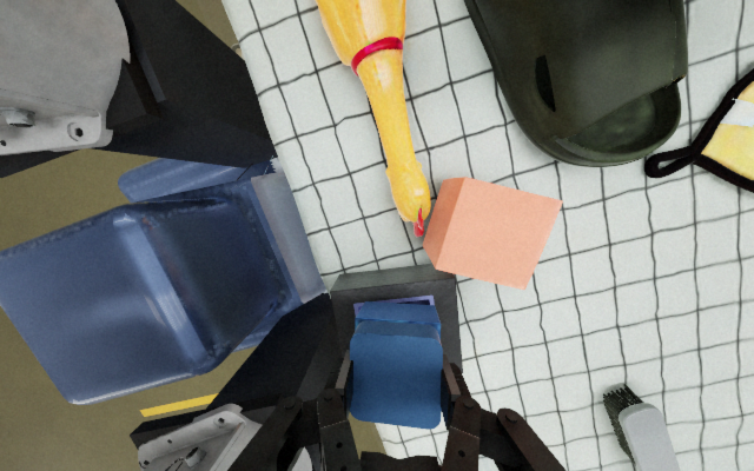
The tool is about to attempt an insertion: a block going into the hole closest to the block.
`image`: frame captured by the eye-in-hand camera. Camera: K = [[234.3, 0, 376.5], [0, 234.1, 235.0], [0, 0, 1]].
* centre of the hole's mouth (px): (397, 335)
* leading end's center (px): (398, 337)
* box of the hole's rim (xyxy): [357, 299, 436, 368]
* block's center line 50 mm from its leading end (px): (395, 372)
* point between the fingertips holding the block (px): (395, 366)
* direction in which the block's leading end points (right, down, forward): [0.14, -0.04, 0.99]
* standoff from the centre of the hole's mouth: 10 mm
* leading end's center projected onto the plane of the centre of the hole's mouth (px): (398, 331)
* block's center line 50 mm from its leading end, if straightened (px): (401, 384)
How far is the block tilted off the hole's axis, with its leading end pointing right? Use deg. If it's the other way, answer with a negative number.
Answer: 4.2
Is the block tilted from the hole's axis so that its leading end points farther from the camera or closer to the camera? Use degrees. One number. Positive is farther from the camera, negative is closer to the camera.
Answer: 9.8
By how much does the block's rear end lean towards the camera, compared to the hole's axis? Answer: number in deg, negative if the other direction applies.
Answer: 9.8
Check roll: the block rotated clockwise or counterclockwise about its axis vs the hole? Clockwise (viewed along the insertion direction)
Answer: clockwise
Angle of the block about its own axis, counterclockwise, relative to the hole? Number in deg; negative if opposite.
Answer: -8.0
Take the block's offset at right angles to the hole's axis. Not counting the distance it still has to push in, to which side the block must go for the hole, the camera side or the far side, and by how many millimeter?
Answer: To the far side, 4 mm.
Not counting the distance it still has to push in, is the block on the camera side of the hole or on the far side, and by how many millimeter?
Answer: On the camera side, 4 mm.
